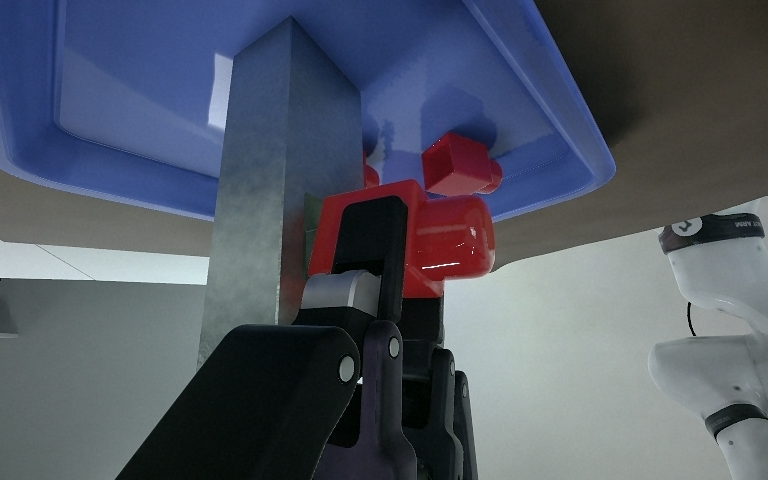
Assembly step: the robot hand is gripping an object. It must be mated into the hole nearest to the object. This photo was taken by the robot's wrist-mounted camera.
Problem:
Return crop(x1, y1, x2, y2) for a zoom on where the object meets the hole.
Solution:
crop(230, 80, 520, 370)
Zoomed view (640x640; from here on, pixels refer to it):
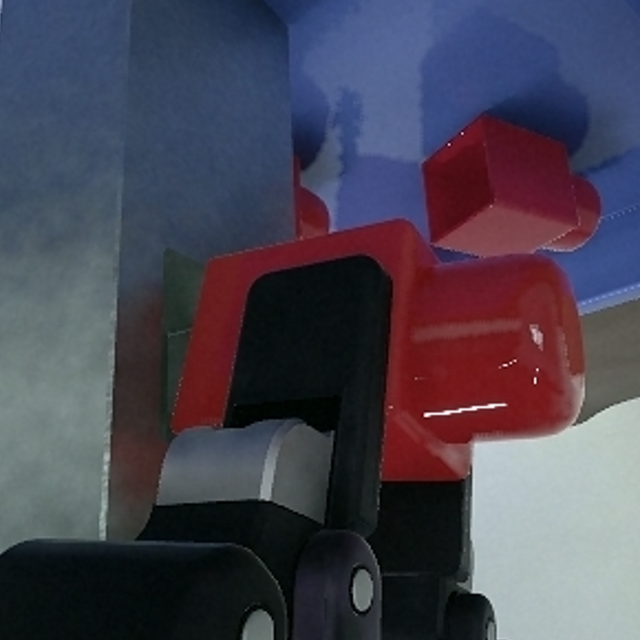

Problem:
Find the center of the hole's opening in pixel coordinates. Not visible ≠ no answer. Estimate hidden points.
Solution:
x=227, y=361

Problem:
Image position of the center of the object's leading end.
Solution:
x=245, y=375

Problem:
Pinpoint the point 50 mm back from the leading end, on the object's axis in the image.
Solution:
x=524, y=345

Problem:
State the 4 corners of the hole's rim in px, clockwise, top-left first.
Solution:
x=164, y=244, x=277, y=303, x=282, y=462, x=158, y=440

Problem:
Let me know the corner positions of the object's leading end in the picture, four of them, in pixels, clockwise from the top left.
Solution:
x=207, y=255, x=303, y=334, x=280, y=484, x=167, y=430

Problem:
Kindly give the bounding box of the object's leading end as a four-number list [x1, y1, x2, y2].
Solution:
[167, 255, 303, 484]

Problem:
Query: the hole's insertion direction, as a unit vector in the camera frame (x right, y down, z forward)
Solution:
[-0.86, 0.19, 0.46]

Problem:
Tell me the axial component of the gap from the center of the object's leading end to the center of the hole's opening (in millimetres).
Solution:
3.5 mm

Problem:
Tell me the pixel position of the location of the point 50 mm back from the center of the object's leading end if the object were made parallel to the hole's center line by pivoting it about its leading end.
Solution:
x=520, y=314

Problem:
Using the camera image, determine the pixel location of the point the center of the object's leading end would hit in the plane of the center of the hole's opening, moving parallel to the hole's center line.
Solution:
x=230, y=378

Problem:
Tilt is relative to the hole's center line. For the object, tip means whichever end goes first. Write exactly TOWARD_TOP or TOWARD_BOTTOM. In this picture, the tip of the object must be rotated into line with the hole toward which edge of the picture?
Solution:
TOWARD_BOTTOM

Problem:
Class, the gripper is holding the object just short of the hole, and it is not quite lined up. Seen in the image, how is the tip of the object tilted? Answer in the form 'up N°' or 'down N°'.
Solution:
up 5°

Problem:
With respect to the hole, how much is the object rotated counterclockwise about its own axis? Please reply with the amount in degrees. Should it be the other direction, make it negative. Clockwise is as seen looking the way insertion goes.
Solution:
-10

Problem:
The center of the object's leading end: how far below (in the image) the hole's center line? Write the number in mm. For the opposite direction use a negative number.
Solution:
3.2
